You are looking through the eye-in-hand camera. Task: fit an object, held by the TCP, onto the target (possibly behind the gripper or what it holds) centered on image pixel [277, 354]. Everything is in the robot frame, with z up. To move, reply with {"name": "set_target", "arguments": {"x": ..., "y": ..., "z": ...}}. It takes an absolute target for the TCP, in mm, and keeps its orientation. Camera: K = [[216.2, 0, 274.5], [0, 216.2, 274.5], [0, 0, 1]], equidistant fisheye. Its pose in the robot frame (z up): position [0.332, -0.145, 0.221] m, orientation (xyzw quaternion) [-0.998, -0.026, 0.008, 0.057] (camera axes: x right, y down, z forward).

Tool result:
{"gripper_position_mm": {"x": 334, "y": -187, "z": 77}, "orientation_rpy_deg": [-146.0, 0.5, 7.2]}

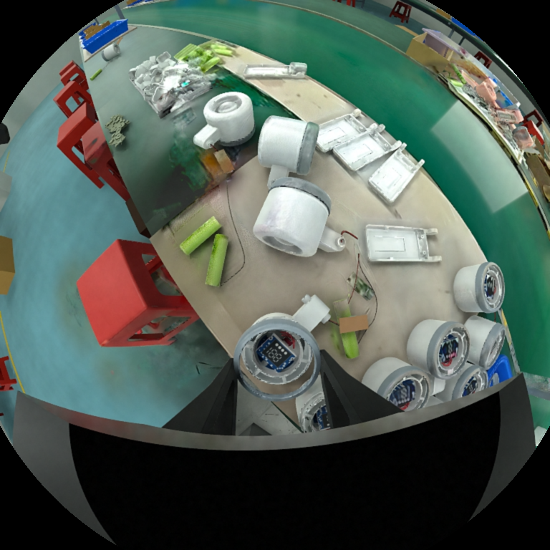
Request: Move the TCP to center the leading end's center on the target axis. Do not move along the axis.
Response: {"name": "set_target", "arguments": {"x": 334, "y": -187, "z": 77}}
